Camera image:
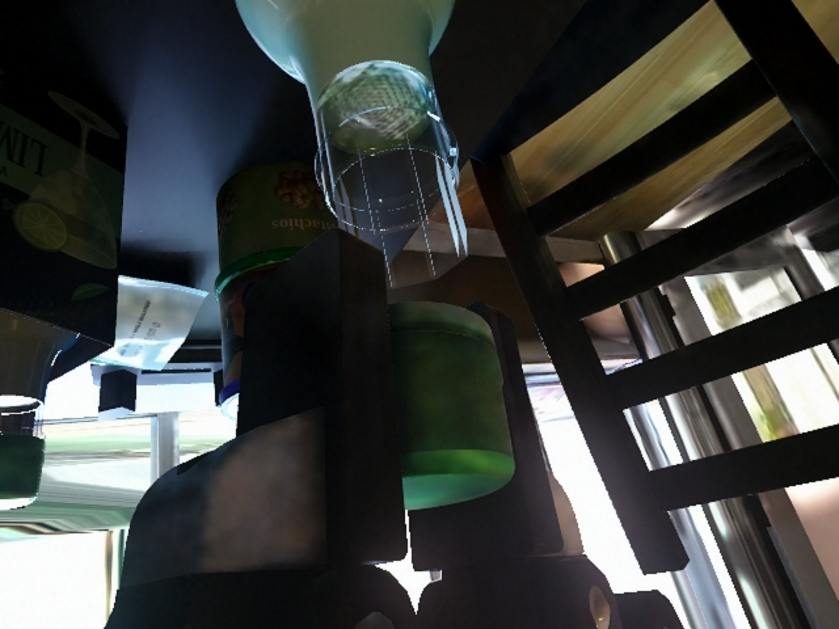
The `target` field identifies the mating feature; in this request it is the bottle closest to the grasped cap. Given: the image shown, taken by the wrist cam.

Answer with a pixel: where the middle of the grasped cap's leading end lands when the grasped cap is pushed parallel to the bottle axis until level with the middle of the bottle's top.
[385, 255]

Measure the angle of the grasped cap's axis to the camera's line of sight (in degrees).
64°

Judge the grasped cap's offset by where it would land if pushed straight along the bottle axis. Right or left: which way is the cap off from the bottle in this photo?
It's off to the left.

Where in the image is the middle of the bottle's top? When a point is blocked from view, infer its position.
[408, 258]

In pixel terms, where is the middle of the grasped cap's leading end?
[403, 346]

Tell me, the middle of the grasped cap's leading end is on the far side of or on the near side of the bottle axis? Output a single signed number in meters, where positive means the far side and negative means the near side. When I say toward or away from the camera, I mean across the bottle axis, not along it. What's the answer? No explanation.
-0.0023

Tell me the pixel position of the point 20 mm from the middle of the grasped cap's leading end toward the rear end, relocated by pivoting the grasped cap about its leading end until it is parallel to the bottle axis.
[432, 489]

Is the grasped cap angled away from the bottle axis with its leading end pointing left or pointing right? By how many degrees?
right, 4°

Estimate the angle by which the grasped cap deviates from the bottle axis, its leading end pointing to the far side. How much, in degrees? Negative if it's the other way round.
6

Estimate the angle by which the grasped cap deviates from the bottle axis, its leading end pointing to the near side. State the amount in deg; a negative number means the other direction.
-6
